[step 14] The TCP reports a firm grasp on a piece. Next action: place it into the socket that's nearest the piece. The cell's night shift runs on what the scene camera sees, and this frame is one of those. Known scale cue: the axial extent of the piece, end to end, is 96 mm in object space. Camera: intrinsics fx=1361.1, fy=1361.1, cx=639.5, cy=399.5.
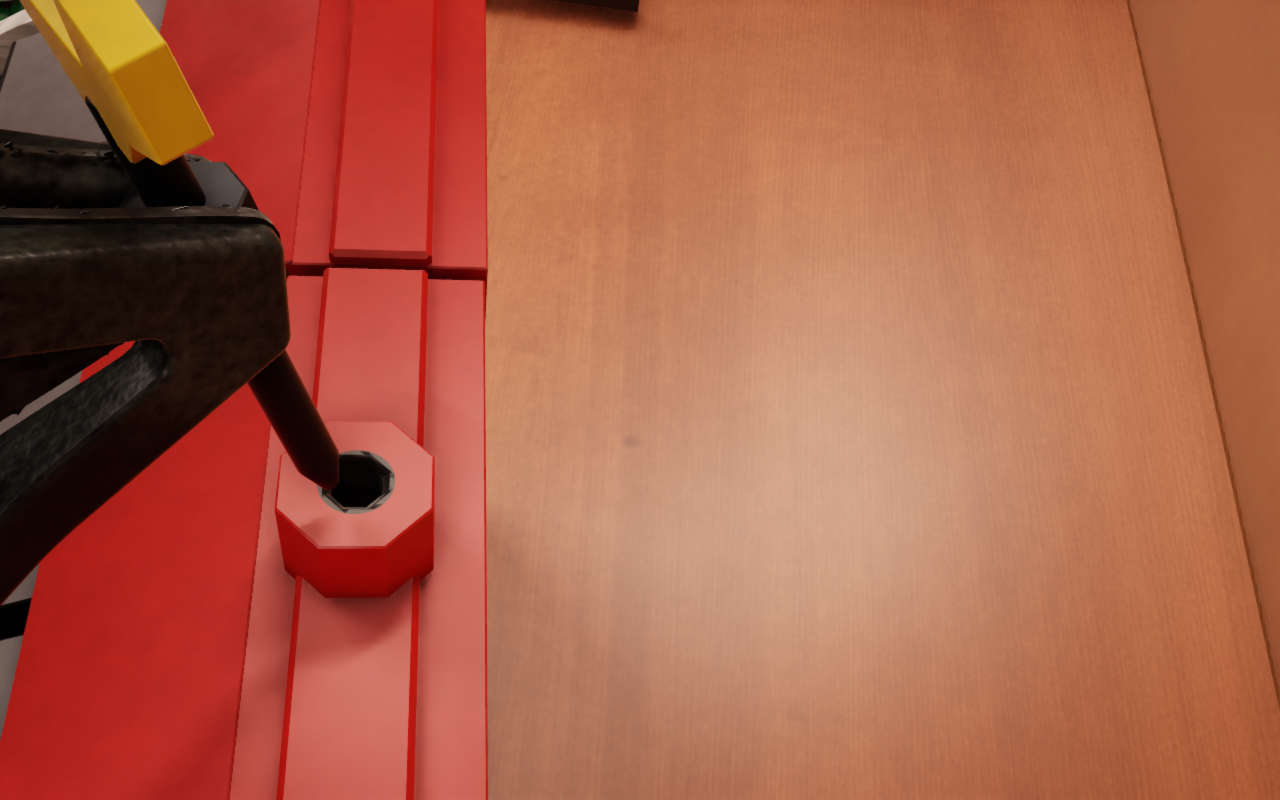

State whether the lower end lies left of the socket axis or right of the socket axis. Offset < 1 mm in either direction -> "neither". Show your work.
Lower end at (330, 483), socket at (356, 481)
Gap along the axis ≈ 5.1 mm
Pushed straight in, it lands at (332, 503)
Its miss has a component of 25.4 px left
Scale that way ≈ 7.22 px/mm
Offset = 25.4 / 7.22 = 3.5 mm
So: Left

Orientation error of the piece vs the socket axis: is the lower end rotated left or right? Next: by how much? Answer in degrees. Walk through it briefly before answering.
Lower end at (330, 483)
50 mm back along its center line: (192, 231)
If it were straight, that would be at (303, 227)
The difference has a component of 111.5 px left
At about 9.51 px/mm, that's 111.5 / 9.51 = 11.7 mm
Its rear end leans asin(11.7 / 50) = 14° that way, so its lower end points right
So: 14° right

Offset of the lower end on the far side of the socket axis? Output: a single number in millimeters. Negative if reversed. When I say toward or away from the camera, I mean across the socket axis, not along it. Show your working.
Lower end at (330, 483), socket at (356, 481)
Gap along the axis ≈ 5.1 mm
Pushed straight in, it lands at (332, 503)
Its miss has a component of 19.2 px toward the camera
Scale that way ≈ 5.87 px/mm
Offset = 19.2 / 5.87 = 3.3 mm
So: -3.3
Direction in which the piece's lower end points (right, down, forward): [0.12, 0.60, 0.79]
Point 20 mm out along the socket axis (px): (349, 396)
